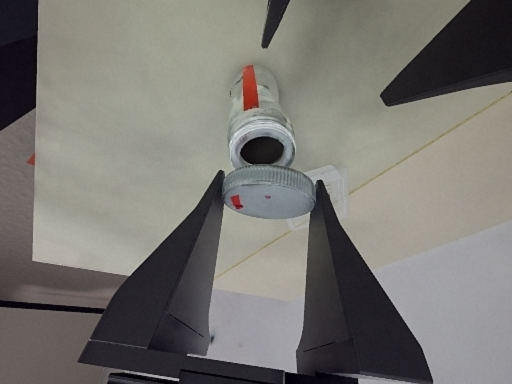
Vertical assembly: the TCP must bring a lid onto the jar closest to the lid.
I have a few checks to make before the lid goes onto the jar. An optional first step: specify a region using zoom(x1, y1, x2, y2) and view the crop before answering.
zoom(190, 70, 370, 250)
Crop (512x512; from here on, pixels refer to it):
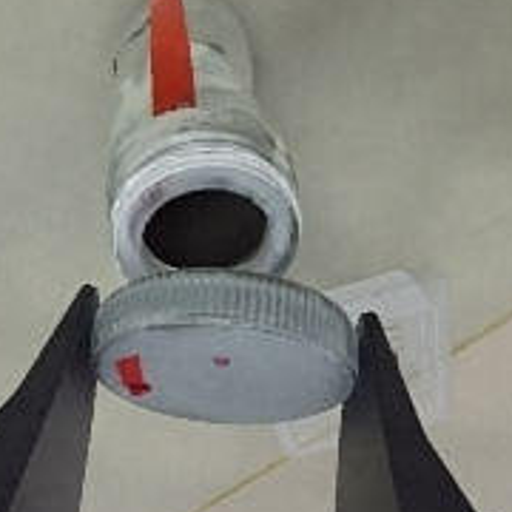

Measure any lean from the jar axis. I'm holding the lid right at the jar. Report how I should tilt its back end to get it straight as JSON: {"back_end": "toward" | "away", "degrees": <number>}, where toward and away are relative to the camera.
{"back_end": "toward", "degrees": 16}

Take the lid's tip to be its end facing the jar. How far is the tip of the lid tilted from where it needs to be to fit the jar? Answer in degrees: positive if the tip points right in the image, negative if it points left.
+12°

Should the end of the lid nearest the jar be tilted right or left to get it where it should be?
left
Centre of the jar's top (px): x=207, y=248
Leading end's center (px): x=223, y=337
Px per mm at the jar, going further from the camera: 3.3
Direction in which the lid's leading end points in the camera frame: [0.10, -0.90, 0.43]
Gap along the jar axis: 29.1 mm
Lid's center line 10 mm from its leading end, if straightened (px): x=229, y=374
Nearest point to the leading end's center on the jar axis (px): x=219, y=336
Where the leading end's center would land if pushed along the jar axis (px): x=210, y=249
